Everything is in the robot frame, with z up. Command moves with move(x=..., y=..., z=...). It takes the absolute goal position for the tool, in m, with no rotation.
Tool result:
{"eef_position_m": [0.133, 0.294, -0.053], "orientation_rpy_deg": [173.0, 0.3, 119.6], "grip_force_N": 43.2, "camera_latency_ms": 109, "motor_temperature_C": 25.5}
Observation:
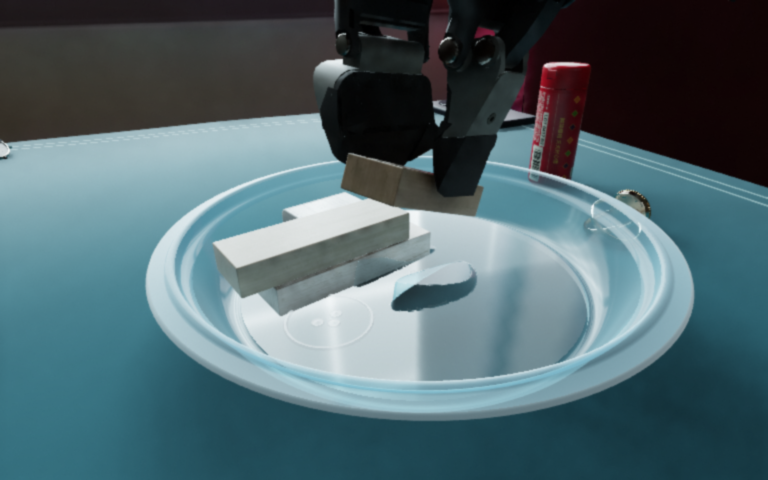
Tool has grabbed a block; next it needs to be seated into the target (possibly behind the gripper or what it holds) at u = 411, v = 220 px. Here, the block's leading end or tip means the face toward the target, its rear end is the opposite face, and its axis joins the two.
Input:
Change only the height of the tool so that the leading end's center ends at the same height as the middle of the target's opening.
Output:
move(x=0.133, y=0.294, z=-0.069)
